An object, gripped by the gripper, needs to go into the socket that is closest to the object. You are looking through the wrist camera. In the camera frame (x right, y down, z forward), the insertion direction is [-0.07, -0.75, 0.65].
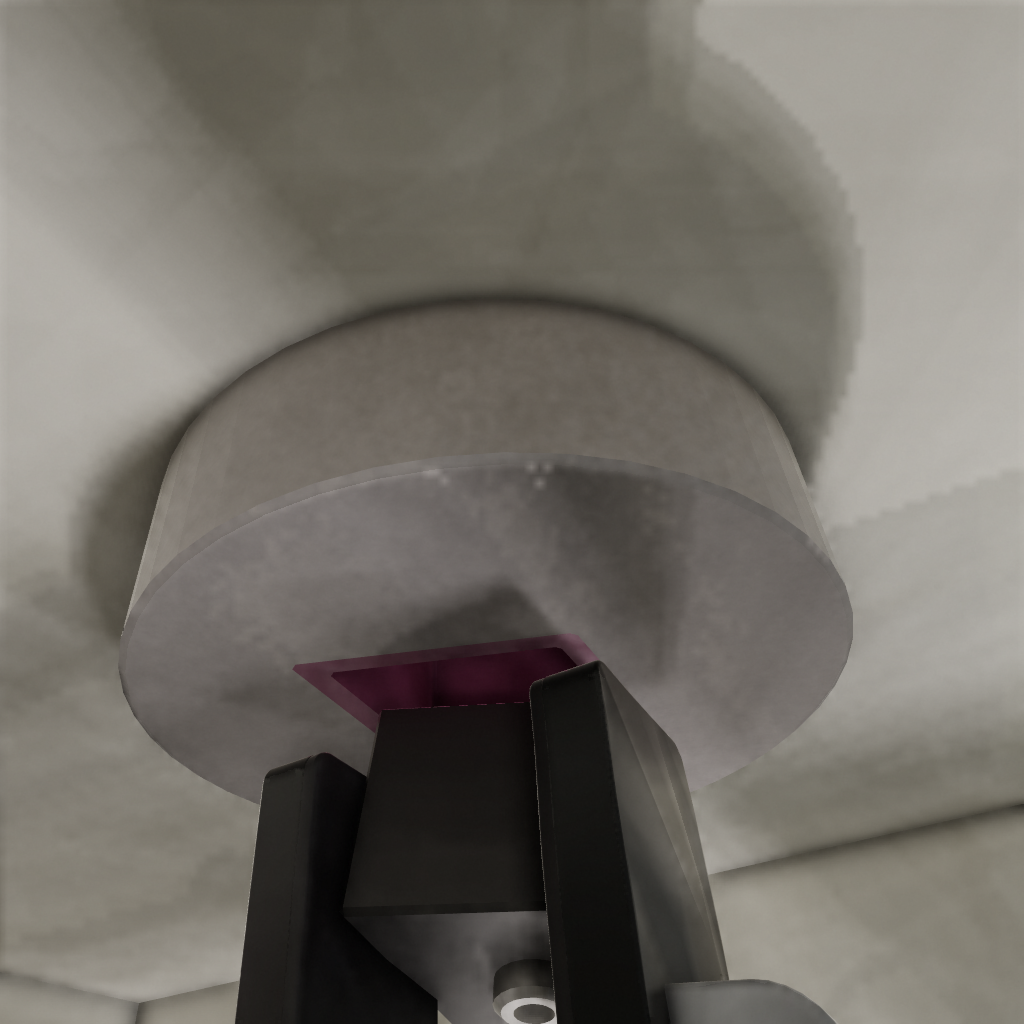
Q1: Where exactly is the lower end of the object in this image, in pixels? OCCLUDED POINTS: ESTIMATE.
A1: (534, 761)
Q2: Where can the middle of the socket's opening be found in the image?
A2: (494, 704)
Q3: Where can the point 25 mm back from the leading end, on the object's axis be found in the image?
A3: (532, 971)
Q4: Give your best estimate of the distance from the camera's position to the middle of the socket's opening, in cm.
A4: 11.1 cm
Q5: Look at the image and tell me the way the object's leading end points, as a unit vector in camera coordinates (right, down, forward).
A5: [0.03, -0.58, 0.81]
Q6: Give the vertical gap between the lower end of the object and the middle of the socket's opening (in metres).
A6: 0.0071 m
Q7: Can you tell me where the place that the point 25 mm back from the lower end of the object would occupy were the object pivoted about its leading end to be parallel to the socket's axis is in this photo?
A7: (555, 993)
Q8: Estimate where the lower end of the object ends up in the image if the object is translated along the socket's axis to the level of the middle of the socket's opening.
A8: (529, 708)
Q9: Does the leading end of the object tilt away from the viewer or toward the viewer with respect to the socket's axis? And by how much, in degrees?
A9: Away, 13.9°
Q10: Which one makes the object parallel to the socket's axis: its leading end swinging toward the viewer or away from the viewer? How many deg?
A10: Toward, 13.9°
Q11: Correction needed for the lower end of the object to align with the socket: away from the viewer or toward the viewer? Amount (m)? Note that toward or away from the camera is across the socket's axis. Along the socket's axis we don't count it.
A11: Toward, 0.0017 m
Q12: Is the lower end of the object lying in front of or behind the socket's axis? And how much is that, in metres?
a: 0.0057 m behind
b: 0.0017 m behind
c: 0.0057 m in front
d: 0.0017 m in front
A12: b
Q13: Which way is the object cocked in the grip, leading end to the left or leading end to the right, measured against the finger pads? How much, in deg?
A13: Left, 0.5°
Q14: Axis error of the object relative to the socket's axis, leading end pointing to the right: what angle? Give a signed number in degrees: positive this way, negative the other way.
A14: 5.0
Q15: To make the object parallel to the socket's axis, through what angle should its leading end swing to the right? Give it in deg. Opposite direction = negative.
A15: -5.0
